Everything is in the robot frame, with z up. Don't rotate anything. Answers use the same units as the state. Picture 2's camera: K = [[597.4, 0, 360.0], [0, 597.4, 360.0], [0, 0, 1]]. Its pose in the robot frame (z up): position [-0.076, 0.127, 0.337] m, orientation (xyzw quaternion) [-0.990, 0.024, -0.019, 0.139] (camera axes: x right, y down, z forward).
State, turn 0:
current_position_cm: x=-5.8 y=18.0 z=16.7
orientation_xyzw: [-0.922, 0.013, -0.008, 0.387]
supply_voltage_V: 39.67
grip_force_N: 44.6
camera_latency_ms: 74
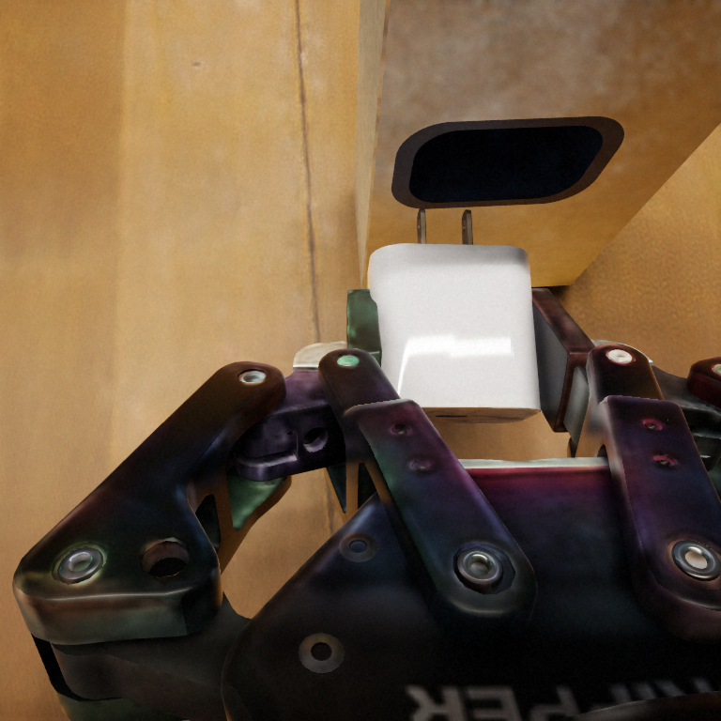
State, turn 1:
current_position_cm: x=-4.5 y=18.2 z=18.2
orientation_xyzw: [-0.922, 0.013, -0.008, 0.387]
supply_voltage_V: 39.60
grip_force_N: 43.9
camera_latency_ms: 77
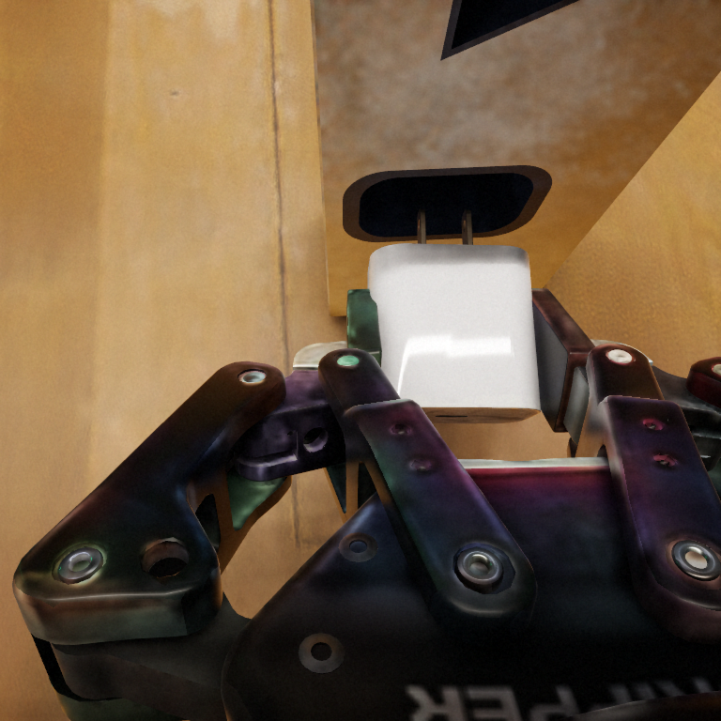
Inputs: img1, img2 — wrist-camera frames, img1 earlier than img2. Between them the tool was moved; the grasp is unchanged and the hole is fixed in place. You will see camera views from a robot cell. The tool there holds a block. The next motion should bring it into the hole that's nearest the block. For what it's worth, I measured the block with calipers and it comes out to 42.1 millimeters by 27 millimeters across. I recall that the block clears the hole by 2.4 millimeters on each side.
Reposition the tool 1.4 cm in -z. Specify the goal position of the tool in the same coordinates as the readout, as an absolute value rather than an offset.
x=-4.5 y=18.2 z=16.8

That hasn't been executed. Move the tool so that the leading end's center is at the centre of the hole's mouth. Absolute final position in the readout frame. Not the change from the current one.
x=-4.5 y=18.3 z=18.2
